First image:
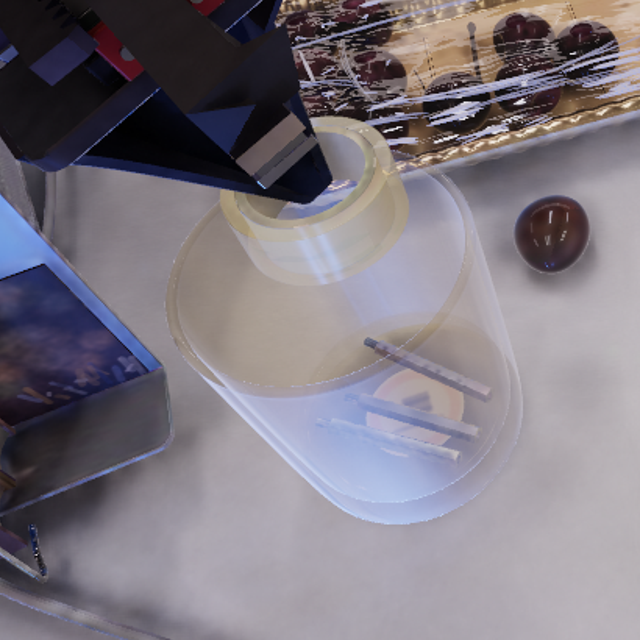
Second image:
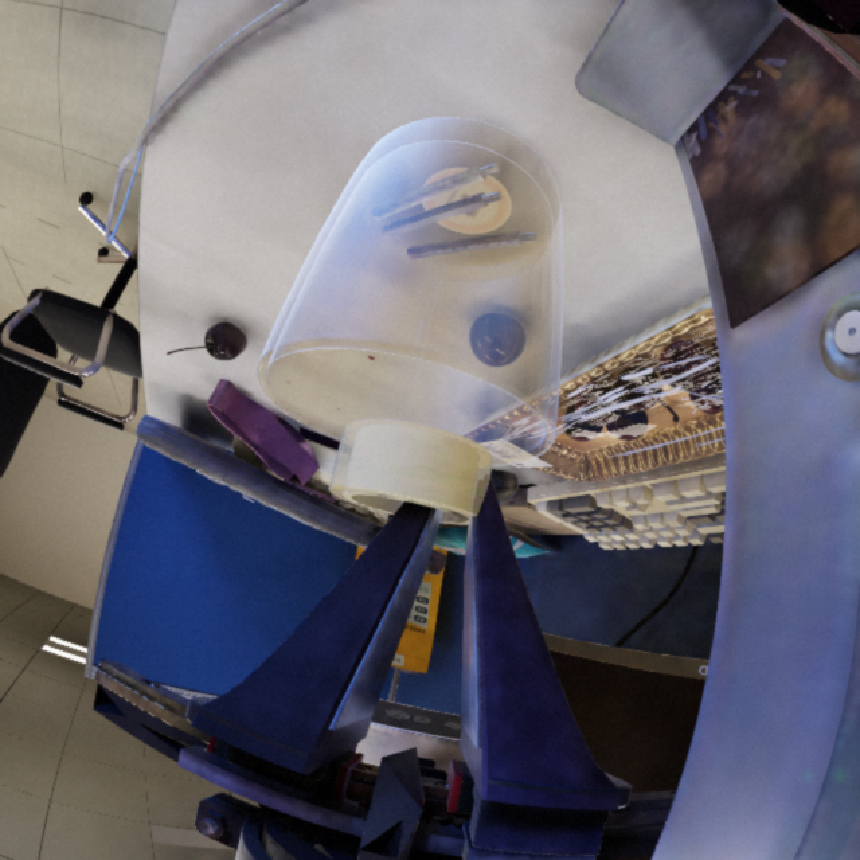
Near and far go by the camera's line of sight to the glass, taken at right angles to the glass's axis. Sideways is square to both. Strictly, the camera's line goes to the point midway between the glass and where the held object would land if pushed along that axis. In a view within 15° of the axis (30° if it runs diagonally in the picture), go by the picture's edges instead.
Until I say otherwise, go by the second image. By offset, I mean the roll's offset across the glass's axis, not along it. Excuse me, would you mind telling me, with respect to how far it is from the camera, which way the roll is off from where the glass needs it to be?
Too far from the camera

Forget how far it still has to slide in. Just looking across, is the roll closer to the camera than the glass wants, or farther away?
farther away

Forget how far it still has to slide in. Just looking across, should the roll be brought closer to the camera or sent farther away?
closer

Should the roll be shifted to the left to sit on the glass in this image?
Yes

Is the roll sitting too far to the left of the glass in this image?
No

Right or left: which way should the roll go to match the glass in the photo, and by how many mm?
Left, 6 mm
